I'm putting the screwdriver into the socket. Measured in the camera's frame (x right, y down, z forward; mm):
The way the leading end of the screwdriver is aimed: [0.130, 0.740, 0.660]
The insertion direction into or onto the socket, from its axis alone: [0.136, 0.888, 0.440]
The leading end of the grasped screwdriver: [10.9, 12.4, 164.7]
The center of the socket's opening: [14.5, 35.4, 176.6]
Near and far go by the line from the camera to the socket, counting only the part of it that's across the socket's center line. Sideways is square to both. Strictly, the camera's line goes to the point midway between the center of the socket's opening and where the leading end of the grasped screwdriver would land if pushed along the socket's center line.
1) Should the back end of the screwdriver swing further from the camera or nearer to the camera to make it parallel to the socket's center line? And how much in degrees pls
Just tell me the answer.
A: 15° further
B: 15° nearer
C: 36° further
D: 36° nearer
A

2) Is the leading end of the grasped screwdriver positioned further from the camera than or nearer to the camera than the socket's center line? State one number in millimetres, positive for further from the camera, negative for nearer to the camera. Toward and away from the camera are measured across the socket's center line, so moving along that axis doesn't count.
-0.5

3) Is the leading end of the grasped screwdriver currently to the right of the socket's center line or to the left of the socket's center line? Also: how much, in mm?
Left, 0.1 mm
